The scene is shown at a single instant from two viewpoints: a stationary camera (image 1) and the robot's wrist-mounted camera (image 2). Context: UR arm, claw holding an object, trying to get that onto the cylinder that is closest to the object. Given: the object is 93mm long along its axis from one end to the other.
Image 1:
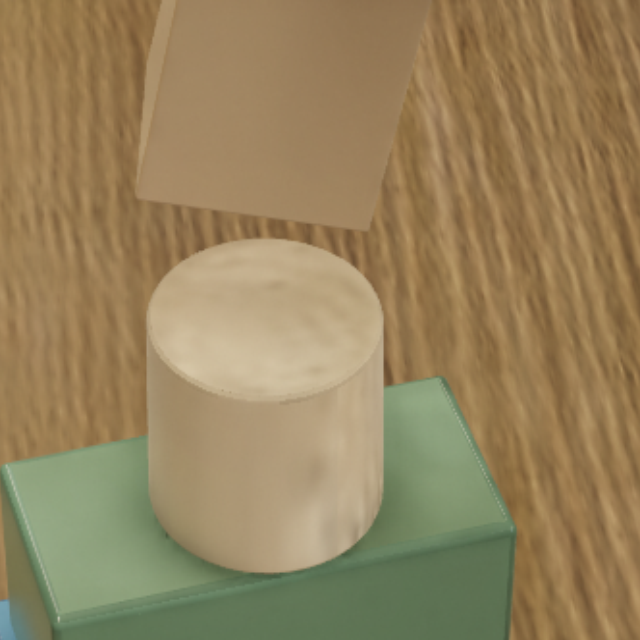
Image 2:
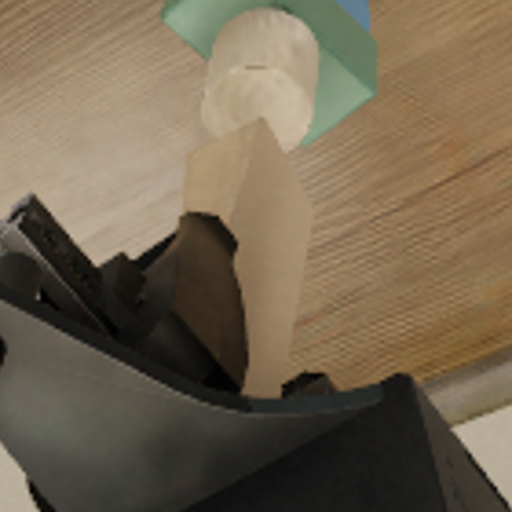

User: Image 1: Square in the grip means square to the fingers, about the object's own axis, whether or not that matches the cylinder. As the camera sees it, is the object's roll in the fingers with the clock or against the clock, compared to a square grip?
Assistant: with the clock
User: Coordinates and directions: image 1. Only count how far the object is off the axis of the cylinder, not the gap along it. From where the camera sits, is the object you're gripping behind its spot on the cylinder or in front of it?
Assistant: In front
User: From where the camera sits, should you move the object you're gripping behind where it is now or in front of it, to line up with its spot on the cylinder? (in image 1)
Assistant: Behind
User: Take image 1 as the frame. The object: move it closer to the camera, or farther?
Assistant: Farther
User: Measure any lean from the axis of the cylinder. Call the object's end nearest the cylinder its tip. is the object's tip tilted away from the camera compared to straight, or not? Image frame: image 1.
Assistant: yes
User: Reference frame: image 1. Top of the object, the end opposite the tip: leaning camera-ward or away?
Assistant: Camera-ward
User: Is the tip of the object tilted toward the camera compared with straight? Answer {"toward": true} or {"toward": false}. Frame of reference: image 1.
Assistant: {"toward": false}
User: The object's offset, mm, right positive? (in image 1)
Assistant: -1.0 mm
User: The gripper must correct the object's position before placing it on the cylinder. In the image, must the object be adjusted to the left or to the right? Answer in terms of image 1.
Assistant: To the right
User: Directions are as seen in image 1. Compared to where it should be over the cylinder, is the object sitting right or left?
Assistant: left
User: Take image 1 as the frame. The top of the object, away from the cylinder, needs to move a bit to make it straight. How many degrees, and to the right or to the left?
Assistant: 10° to the left
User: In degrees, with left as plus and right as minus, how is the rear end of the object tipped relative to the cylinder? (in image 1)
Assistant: -10°
